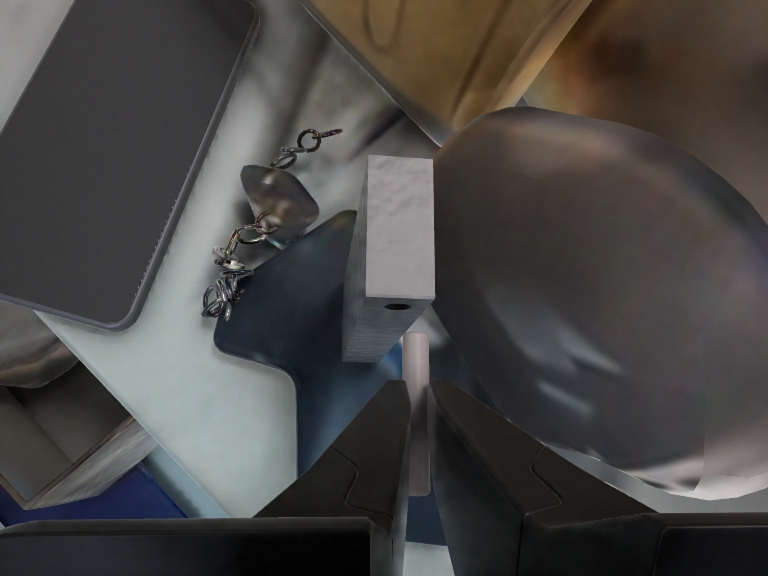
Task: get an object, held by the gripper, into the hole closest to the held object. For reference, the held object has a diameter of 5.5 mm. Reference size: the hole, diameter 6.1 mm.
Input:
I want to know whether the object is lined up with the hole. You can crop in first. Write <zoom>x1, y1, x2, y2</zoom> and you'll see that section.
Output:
<zoom>300, 270, 520, 490</zoom>
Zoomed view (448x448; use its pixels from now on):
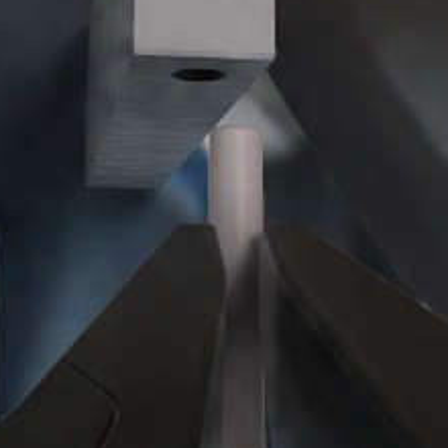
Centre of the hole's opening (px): [199, 75]
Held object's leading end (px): [235, 127]
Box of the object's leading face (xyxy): [209, 124, 261, 130]
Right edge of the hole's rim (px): [228, 75]
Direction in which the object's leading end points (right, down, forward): [0.01, -0.98, 0.19]
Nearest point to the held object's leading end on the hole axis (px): [199, 131]
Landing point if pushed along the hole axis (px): [235, 70]
